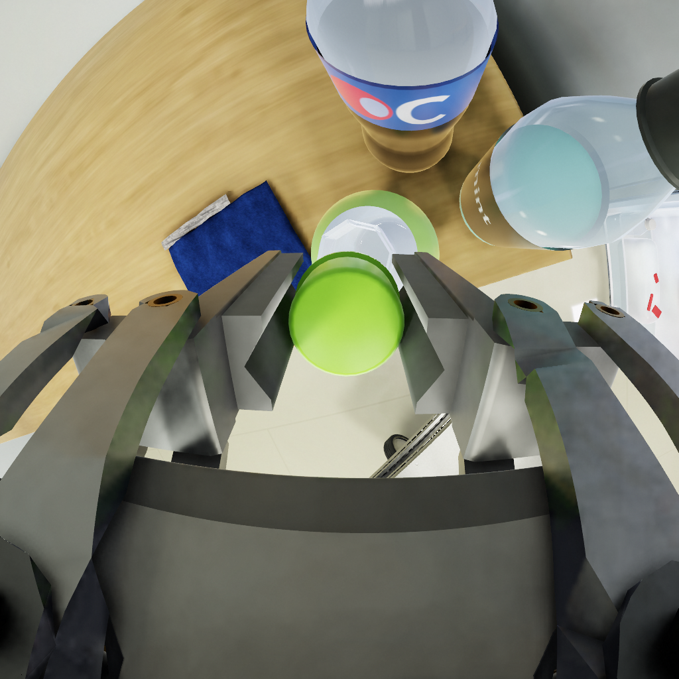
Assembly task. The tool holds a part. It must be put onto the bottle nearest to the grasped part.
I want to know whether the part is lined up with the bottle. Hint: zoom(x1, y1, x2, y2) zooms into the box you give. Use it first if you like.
zoom(190, 160, 470, 440)
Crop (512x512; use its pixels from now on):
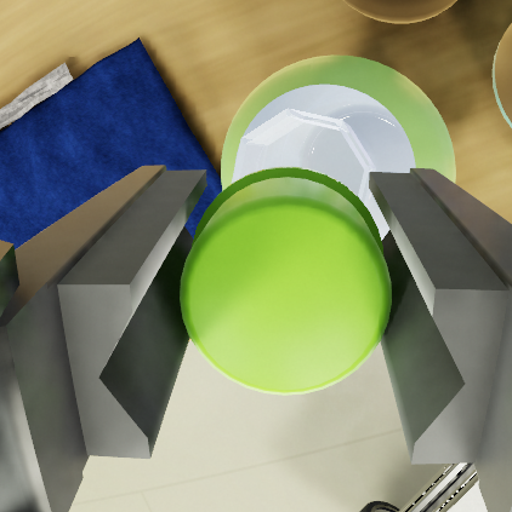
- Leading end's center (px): (287, 261)
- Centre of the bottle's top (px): (299, 179)
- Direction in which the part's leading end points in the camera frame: [0.04, -0.37, 0.93]

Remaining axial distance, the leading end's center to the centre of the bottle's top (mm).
Hard to tell from nearly end-on: probably 3 to 15 mm. A look from the side would help.
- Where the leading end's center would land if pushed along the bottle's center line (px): (296, 252)
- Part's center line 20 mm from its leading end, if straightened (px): (262, 284)

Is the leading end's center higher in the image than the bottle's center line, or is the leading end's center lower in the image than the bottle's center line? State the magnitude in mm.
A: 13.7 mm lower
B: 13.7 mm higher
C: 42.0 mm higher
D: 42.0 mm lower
A

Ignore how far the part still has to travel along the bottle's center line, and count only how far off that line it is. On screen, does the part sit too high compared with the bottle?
No

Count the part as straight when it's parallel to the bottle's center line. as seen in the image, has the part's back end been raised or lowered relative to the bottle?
it's been lowered.

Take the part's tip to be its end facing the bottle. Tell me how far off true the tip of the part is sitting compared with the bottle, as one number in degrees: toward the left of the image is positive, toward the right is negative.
9°

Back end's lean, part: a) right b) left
a
